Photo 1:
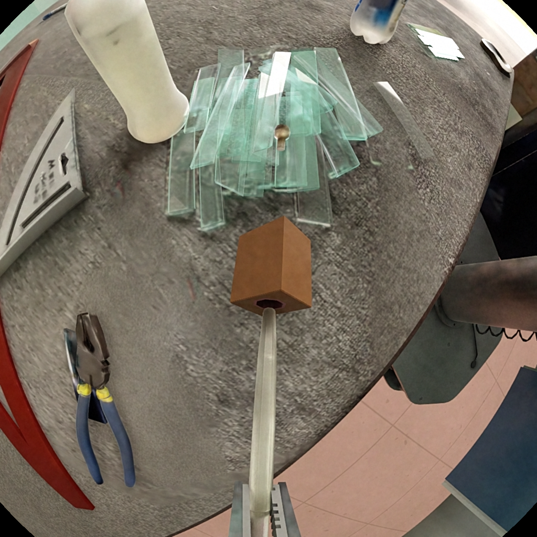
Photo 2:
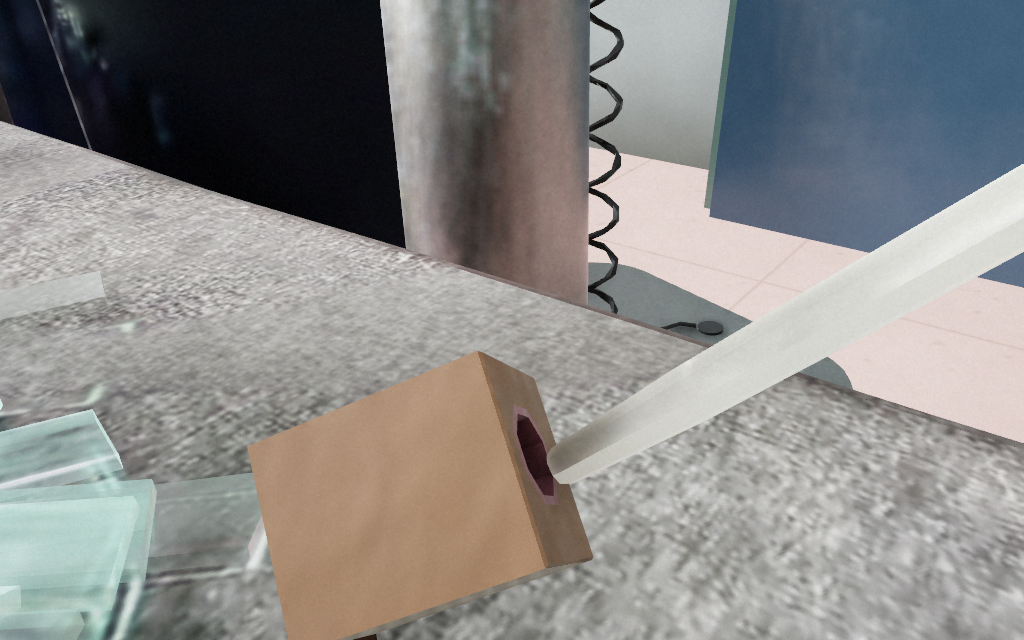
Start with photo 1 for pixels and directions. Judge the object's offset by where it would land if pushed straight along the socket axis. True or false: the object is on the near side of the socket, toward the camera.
False

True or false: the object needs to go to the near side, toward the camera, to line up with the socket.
True

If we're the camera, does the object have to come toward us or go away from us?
toward us

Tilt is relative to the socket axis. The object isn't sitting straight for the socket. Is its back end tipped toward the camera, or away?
Toward

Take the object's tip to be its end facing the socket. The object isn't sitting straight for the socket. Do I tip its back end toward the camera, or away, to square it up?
Away
